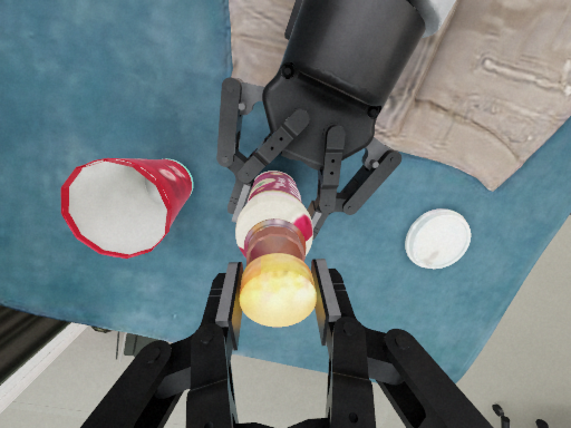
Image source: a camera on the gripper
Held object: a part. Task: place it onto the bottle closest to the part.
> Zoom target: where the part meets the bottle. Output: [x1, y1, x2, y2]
[180, 200, 340, 360]
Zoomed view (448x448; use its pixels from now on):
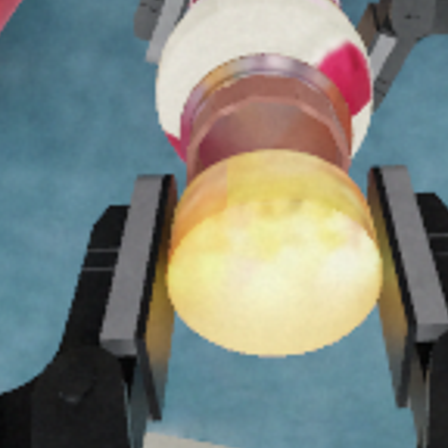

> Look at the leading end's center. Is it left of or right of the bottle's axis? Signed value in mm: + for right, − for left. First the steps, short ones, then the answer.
Leading end at (271, 225), bottle at (268, 171)
Gap along the axis ≈ 4.4 mm
Pushed straight on, it lands at (270, 213)
Its miss has a component of 0.5 px right
Scale that way ≈ 4.97 px/mm
Offset = 0.5 / 4.97 = 0.1 mm
Answer: 0.1

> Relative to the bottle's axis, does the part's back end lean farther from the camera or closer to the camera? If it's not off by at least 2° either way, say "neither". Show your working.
If it were straight, the part would be seen about 32° from end-on
It's seen about 41° from end-on
Its back end leans 41 - 32 = 9° farther from the camera, so its leading end points closer to the camera
Answer: farther

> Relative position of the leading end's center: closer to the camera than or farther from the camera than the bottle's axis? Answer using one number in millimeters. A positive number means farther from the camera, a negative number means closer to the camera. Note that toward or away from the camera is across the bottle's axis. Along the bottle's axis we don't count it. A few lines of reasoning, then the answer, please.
Leading end at (271, 225), bottle at (268, 171)
Gap along the axis ≈ 4.4 mm
Pushed straight on, it lands at (270, 213)
Its miss has a component of 41.3 px farther from the camera
Scale that way ≈ 4.4 px/mm
Offset = 41.3 / 4.4 = 9.4 mm
Answer: 9.4

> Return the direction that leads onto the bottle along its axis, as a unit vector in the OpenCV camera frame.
[-0.06, -0.30, 0.95]

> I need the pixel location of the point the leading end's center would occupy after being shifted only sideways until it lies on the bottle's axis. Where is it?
(269, 182)

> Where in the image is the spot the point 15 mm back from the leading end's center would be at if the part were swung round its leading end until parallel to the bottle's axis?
(273, 272)

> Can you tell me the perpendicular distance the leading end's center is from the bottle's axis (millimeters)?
9.4 mm
